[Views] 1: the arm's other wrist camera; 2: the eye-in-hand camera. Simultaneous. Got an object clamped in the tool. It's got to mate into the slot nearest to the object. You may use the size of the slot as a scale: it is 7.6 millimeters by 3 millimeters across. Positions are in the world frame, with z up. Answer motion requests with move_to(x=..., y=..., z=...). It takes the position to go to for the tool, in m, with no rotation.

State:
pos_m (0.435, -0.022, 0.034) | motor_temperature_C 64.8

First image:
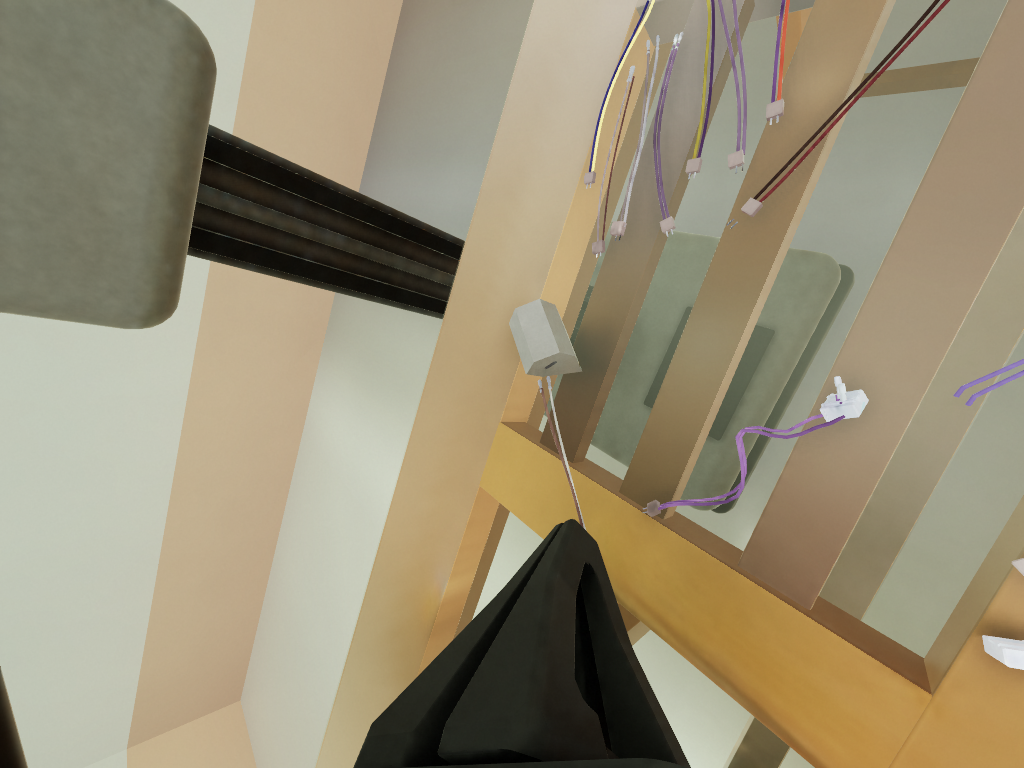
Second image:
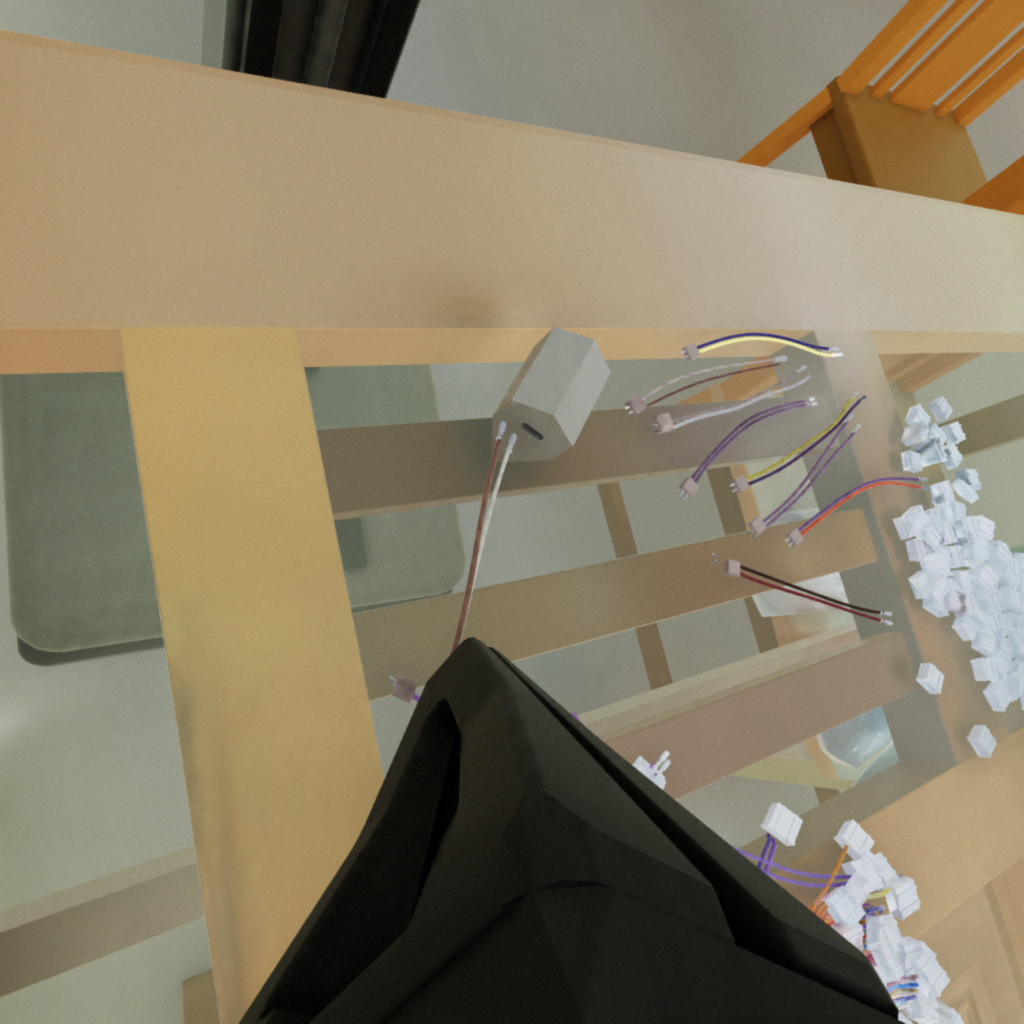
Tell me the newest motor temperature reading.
64.8 C
